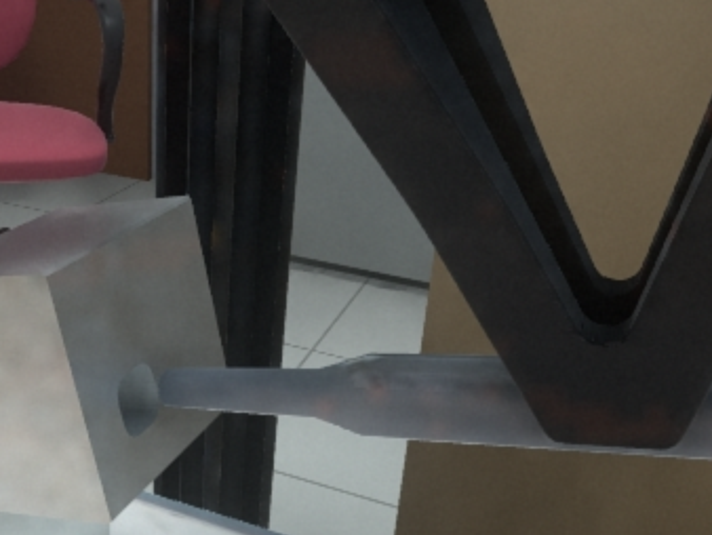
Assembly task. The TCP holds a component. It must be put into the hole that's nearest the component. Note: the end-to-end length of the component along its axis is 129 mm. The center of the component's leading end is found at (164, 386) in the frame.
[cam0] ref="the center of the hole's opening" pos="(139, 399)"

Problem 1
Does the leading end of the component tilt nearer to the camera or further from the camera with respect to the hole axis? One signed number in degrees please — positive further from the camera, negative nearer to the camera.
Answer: -1
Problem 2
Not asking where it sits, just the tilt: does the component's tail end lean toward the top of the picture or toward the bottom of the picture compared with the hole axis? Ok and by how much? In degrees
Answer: Down, 1°
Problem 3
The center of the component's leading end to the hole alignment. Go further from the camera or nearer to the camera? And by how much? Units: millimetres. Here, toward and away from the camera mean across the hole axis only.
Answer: Nearer, 5.4 mm
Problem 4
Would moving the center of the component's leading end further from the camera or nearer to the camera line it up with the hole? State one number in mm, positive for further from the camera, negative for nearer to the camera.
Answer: -5.4
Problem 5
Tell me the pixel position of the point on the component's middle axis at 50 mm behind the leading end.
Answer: (486, 400)
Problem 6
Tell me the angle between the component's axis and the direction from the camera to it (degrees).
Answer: 58°
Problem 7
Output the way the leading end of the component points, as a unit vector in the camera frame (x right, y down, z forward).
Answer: [-0.88, 0.00, 0.47]
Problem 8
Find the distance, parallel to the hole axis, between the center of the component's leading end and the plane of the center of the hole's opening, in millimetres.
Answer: 1.1 mm
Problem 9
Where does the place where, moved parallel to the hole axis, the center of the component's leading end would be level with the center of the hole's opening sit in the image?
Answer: (158, 386)
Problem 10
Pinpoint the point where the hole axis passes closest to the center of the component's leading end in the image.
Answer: (145, 400)
